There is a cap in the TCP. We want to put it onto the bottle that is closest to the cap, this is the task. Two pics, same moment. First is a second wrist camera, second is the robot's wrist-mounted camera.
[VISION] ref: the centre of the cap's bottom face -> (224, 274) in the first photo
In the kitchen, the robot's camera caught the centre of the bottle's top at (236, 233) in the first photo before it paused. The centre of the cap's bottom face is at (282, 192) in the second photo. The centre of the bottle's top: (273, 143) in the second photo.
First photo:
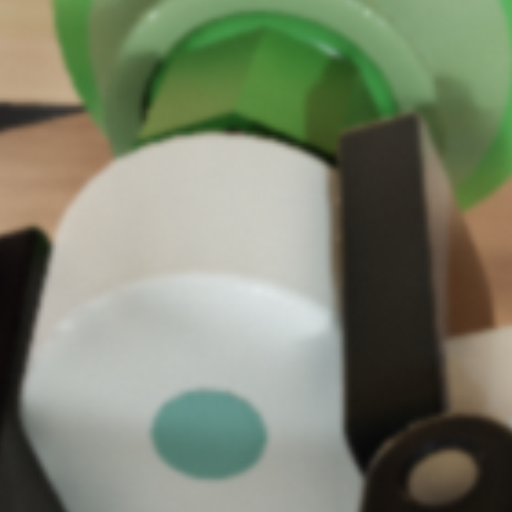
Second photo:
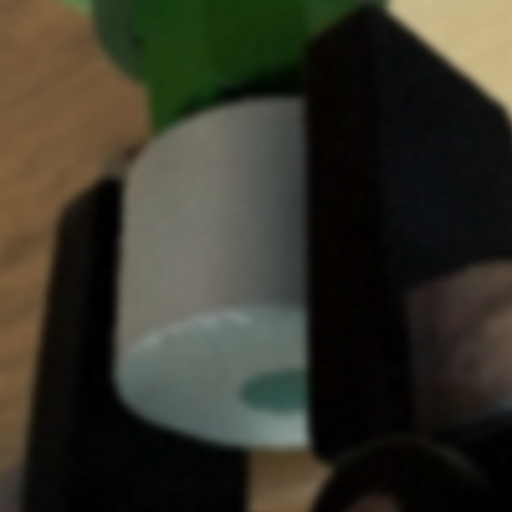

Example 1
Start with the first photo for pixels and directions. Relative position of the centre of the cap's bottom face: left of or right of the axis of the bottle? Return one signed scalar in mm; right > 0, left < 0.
+0.1
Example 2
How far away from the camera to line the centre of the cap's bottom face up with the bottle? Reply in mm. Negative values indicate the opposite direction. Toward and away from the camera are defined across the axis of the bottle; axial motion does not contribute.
-0.3
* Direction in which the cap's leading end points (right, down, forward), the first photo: [0.05, -0.48, 0.87]
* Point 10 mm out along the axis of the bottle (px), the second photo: (291, 227)
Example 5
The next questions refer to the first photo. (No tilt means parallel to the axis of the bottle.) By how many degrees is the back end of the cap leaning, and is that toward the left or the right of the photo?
8°, toward the right.
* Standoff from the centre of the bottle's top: 6.1 mm
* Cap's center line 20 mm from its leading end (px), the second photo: (291, 386)
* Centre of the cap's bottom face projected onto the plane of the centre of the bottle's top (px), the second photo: (272, 141)
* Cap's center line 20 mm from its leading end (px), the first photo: (209, 429)
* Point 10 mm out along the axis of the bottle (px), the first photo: (215, 296)
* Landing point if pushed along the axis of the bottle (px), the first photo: (237, 236)
